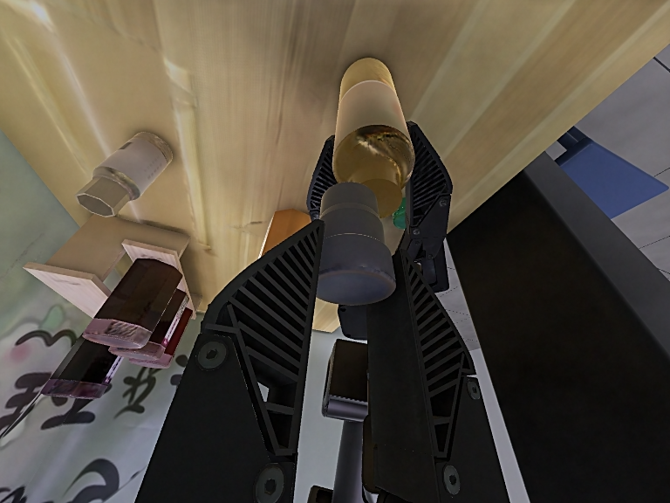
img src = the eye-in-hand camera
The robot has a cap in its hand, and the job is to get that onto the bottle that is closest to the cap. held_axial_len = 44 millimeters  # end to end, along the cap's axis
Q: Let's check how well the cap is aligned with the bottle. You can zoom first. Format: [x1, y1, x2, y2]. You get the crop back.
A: [280, 140, 450, 310]
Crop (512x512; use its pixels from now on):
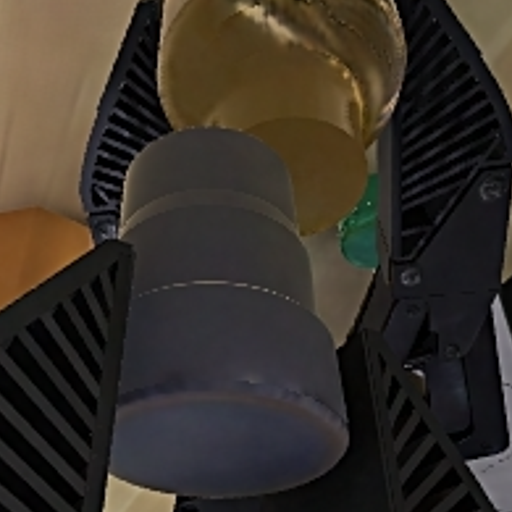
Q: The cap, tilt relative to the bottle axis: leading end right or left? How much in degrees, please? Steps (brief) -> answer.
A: Leading end at [207, 193]
30 mm back along its center line: [207, 353]
If it were straight, that would be at [203, 345]
The difference has a component of 2.8 px right
At about 7.53 px/mm, that's 2.8 / 7.53 = 0.4 mm
Its back end leans asin(0.4 / 30) = 1° that way, so its leading end points left
So: 1° left
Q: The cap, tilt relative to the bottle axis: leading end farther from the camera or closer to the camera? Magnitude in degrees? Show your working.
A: Leading end at [207, 193]
30 mm back along its center line: [207, 353]
If it were straight, that would be at [203, 345]
The difference has a component of 8.8 px farther from the camera
At about 4.48 px/mm, that's 8.8 / 4.48 = 2.0 mm
Its back end leans asin(2.0 / 30) = 4° that way, so its leading end points closer to the camera
So: 4° closer
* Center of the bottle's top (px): [287, 183]
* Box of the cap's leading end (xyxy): [124, 124, 291, 248]
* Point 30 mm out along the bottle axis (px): [299, 331]
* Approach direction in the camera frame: [0.06, -0.79, 0.60]
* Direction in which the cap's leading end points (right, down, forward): [0.04, -0.83, 0.55]
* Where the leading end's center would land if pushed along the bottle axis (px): [207, 181]
